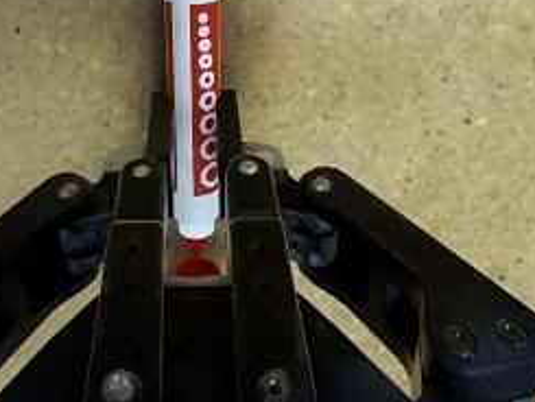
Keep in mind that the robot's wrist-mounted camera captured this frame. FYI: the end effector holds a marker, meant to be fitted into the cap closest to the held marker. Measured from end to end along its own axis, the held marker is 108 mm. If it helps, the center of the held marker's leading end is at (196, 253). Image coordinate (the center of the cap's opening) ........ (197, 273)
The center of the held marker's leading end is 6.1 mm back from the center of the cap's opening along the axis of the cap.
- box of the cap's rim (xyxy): [178, 260, 216, 286]
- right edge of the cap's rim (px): (216, 272)
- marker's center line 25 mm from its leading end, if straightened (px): (194, 186)
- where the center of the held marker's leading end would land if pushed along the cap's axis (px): (197, 270)
